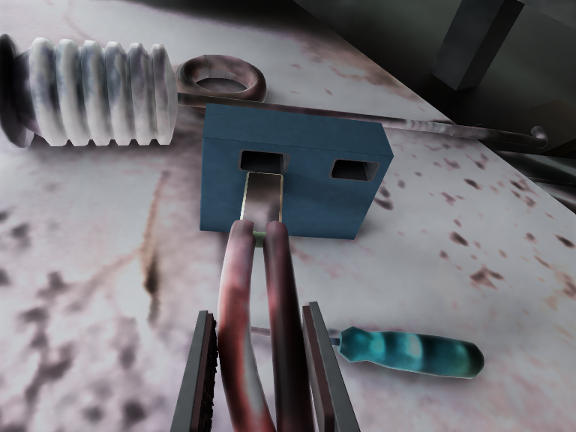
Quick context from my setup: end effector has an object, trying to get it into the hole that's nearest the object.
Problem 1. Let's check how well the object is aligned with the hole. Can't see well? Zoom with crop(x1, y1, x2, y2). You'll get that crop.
crop(170, 100, 370, 300)
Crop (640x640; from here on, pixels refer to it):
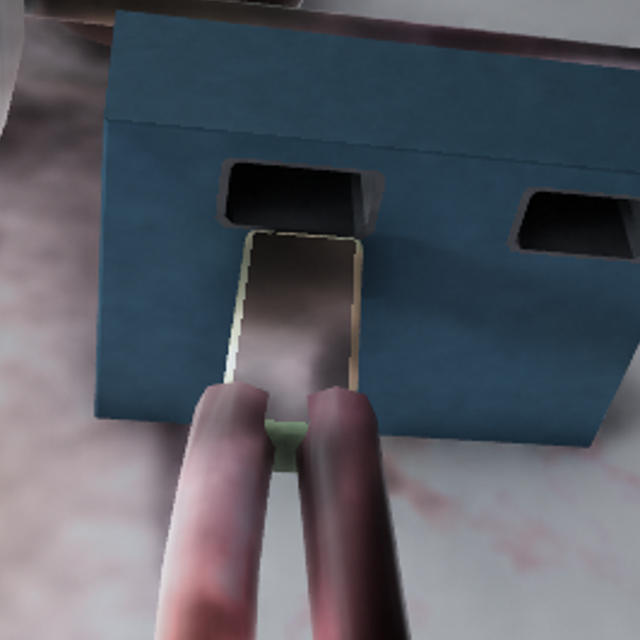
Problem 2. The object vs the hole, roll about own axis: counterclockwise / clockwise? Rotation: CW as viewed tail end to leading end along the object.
Counterclockwise
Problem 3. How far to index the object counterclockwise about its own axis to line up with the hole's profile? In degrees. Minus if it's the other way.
-5
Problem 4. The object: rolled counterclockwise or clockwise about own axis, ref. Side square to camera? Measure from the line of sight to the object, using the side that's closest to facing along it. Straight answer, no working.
Clockwise
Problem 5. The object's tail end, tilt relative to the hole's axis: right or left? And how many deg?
Left, 1°
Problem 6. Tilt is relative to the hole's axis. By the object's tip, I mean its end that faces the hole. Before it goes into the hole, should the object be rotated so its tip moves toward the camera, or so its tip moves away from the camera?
It should be rotated so its tip moves toward the camera.
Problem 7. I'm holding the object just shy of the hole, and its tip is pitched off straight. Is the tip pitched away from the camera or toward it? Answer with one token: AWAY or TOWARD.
AWAY
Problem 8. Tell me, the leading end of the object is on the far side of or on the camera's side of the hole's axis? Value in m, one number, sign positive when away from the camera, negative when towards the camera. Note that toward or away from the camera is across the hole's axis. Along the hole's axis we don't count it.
+0.011
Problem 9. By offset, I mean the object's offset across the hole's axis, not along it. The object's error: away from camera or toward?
Away from the camera.
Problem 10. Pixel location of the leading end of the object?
[299, 253]
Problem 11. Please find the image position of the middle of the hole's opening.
[299, 199]
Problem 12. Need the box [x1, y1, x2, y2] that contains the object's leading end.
[245, 227, 353, 276]
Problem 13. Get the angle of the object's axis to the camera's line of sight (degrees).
38°
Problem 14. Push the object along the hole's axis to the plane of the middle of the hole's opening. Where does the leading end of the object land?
[298, 244]
